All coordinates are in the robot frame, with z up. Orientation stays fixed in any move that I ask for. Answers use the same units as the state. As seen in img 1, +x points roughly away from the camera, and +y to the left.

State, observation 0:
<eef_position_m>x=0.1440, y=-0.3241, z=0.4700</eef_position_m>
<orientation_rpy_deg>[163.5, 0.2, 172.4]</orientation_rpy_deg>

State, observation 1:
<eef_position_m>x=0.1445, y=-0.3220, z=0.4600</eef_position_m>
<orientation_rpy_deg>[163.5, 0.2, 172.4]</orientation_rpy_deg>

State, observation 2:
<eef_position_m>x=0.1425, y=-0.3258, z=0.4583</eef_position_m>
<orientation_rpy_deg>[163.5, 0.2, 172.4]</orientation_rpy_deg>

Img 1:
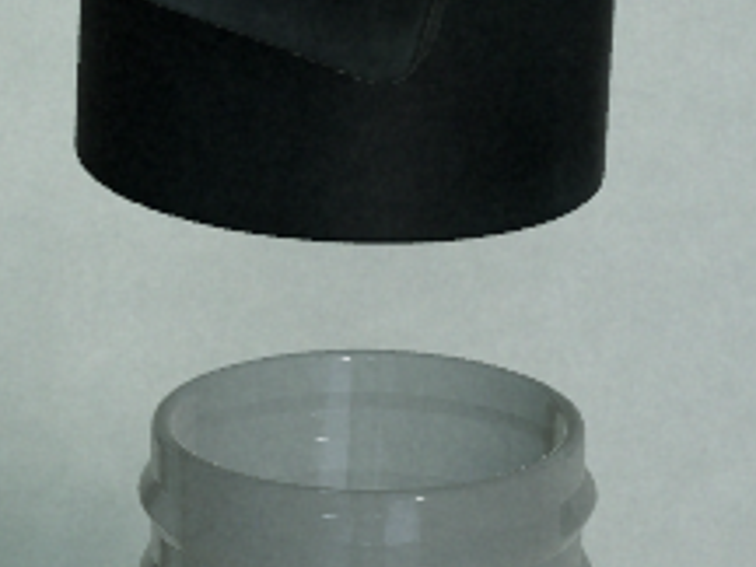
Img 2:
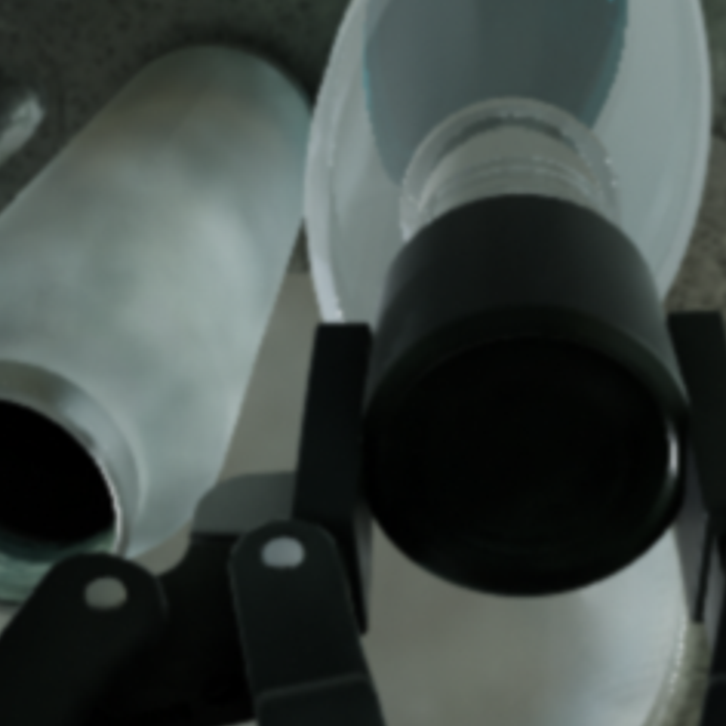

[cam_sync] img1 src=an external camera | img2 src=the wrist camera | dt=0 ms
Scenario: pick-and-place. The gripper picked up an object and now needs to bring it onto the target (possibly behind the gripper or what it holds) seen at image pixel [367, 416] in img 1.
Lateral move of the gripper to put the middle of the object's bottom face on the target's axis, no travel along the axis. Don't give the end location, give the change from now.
x=0.0006, y=-0.0025, z=0.0000
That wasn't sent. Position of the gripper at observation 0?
x=0.1440, y=-0.3241, z=0.4700
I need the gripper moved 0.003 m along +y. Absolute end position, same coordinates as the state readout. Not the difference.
x=0.1425, y=-0.3228, z=0.4583
